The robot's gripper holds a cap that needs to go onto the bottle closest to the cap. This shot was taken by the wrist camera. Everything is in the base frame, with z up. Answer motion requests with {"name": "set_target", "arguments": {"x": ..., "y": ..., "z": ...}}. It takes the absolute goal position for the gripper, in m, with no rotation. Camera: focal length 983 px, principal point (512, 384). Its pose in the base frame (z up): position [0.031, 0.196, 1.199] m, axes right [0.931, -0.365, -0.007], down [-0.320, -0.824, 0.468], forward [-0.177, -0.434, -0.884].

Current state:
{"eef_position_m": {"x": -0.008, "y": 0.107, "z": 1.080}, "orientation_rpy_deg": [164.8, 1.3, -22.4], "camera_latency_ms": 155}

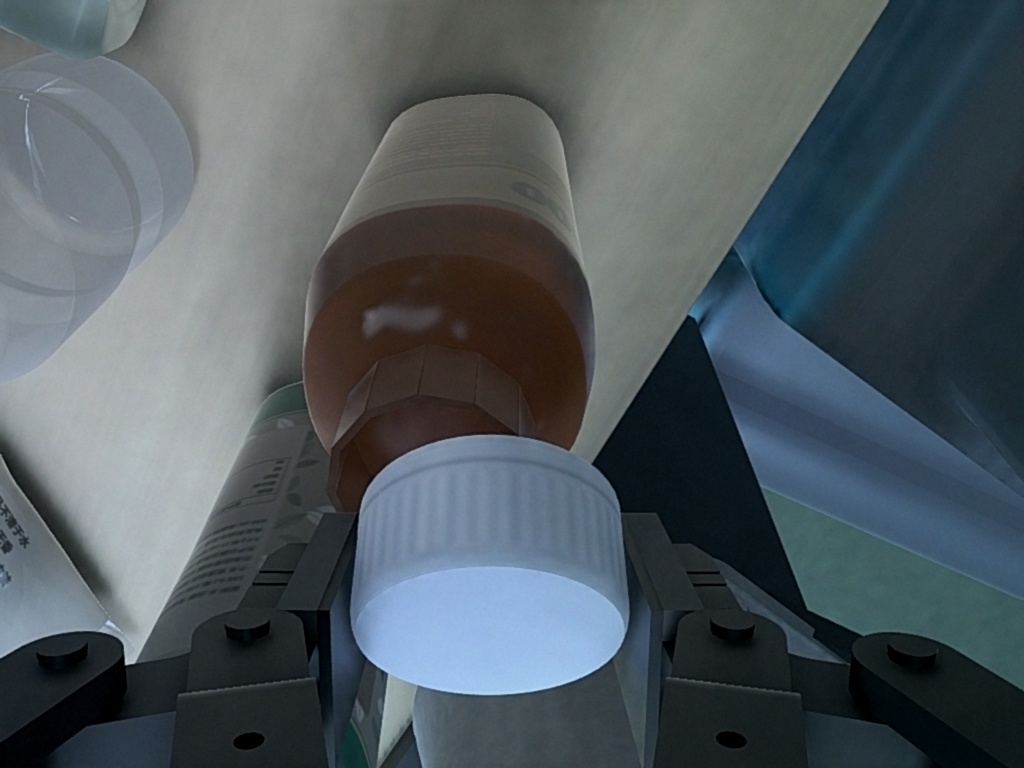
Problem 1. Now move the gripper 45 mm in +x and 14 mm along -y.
{"name": "set_target", "arguments": {"x": 0.037, "y": 0.093, "z": 1.080}}

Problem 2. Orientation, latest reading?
[164.8, 1.3, -22.4]

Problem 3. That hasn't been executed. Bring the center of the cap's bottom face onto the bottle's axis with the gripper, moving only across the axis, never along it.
{"name": "set_target", "arguments": {"x": -0.017, "y": 0.110, "z": 1.080}}
